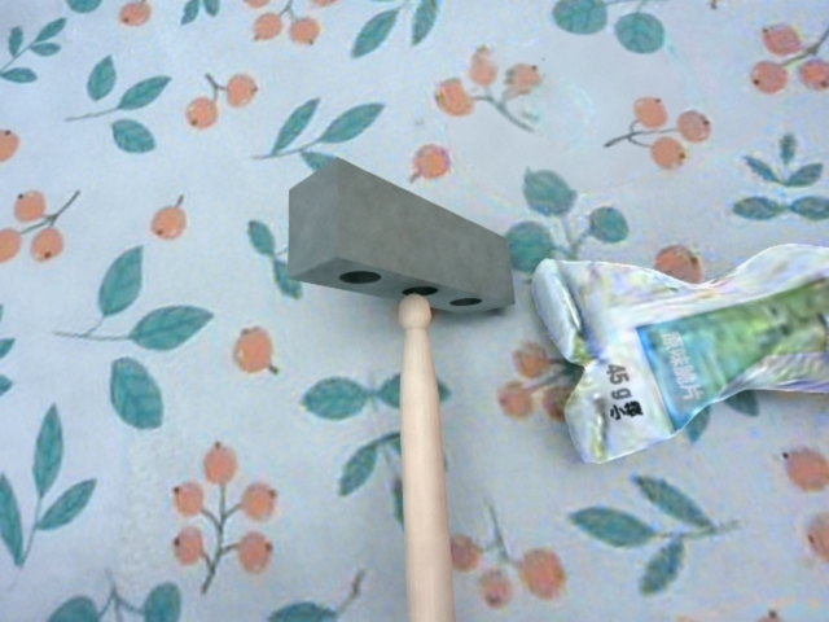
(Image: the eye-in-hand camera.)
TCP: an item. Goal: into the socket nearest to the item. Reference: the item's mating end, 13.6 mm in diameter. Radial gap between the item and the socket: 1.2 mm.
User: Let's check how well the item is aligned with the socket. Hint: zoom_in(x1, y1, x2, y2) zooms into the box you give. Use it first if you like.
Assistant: zoom_in(350, 270, 520, 440)
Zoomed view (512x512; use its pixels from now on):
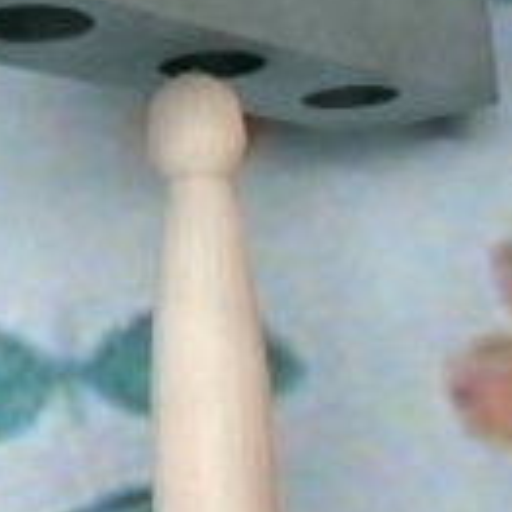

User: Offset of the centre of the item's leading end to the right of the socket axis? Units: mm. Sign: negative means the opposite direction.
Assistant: -3.0

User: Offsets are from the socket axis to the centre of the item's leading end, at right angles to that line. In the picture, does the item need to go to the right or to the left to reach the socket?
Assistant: It needs to go to the right.

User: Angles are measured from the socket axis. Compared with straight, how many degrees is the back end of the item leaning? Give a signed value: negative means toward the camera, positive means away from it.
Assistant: -5.5°

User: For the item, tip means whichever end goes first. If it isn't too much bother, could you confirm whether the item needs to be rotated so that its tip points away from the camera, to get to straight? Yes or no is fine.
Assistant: No

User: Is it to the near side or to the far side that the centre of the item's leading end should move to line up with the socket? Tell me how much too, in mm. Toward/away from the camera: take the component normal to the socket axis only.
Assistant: Unclear from this view: somewhere between 4.0 mm to the far side and 14.0 mm to the far side. I'd look again from closer, or from another side.
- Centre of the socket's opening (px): [212, 66]
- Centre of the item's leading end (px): [192, 74]
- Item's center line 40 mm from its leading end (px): [208, 359]
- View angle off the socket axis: 75.2°
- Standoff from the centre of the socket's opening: 2.8 mm
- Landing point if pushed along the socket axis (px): [191, 55]
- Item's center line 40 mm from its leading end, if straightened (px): [207, 362]
